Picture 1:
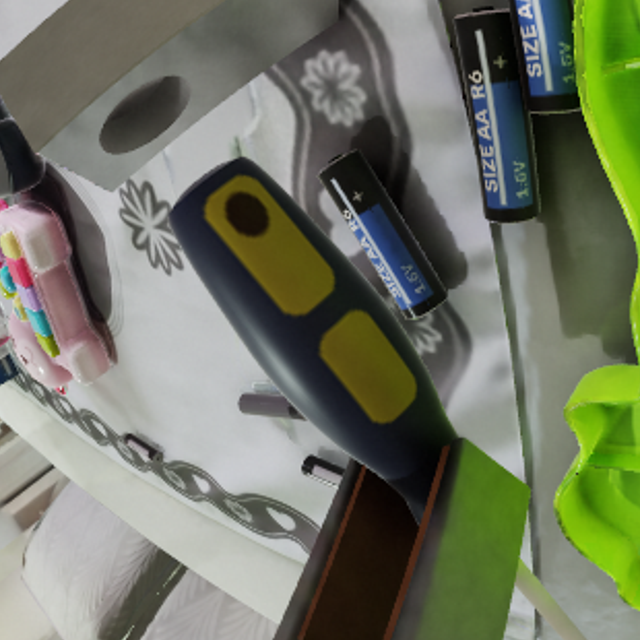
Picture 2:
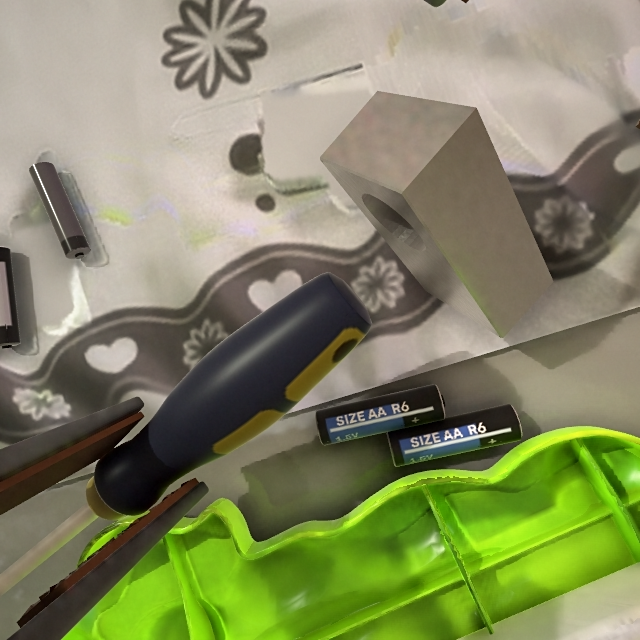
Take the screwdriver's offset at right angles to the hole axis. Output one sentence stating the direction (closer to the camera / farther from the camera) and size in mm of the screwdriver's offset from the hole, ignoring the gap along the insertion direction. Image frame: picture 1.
The screwdriver is 6.8 mm closer to the camera.
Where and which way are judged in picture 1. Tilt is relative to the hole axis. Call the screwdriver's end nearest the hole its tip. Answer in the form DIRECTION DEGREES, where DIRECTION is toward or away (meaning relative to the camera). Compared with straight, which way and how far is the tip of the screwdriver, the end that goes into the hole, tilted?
toward 13.1
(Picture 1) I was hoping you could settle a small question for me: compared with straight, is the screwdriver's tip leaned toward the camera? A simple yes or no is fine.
Yes
